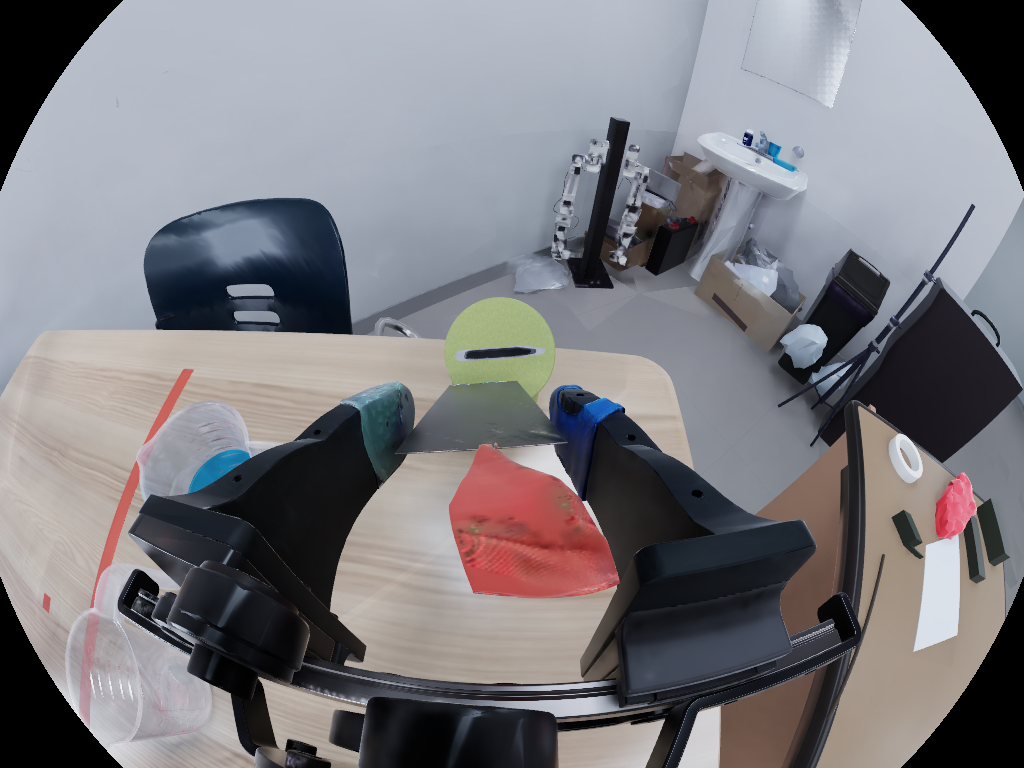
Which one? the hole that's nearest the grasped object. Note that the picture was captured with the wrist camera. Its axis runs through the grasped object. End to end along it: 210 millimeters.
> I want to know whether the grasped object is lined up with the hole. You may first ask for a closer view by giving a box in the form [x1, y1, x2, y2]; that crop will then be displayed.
[380, 300, 580, 500]
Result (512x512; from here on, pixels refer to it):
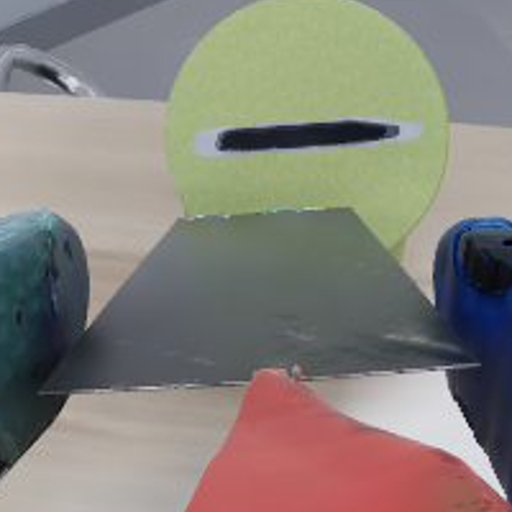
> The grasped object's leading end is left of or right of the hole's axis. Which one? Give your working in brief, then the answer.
Leading end at (263, 213), hole at (307, 135)
Gap along the axis ≈ 16.4 mm
Pushed straight in, it lands at (264, 208)
Its miss has a component of 44.0 px left
Scale that way ≈ 3.73 px/mm
Offset = 44.0 / 3.73 = 11.8 mm
Answer: left
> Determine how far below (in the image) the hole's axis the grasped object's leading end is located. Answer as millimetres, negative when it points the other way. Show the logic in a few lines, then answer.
Leading end at (263, 213), hole at (307, 135)
Gap along the axis ≈ 16.4 mm
Pushed straight in, it lands at (264, 208)
Its miss has a component of 72.6 px down in the image
Scale that way ≈ 3.73 px/mm
Offset = 72.6 / 3.73 = 19.5 mm
Answer: 19.5
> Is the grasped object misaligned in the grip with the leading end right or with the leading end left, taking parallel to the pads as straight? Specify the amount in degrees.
left, 6 degrees
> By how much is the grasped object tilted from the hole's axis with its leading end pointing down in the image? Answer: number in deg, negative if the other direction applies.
-1
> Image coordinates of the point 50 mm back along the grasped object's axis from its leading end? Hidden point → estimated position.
(268, 238)
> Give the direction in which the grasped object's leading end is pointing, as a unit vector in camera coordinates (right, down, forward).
[-0.09, -0.10, 0.99]
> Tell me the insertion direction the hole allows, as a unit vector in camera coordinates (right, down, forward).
[-0.07, -0.09, 0.99]
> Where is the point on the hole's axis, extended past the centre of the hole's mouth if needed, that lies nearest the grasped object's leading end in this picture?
(310, 135)
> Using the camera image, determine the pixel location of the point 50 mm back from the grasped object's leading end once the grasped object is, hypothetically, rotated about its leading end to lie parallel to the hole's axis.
(262, 234)
